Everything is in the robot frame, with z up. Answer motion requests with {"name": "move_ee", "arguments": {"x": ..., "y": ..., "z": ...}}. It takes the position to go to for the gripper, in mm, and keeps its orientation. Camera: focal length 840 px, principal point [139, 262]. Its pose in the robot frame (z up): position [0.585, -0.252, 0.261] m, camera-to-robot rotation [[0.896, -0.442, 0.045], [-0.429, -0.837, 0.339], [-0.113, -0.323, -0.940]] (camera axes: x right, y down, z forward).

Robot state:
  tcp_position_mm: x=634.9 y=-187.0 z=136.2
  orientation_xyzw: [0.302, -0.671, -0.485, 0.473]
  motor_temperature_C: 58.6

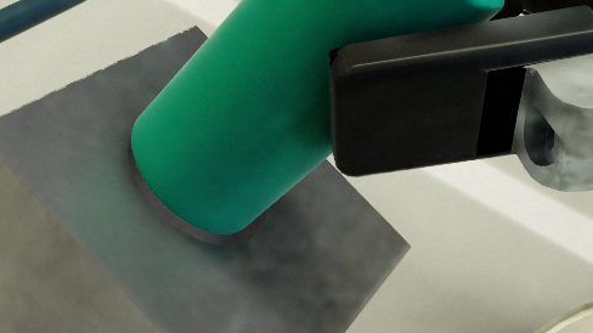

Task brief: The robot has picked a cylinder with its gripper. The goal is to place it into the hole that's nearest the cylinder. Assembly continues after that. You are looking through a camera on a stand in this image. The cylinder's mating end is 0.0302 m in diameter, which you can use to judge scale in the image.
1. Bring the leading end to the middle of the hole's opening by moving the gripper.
{"name": "move_ee", "arguments": {"x": 635.8, "y": -187.8, "z": 133.9}}
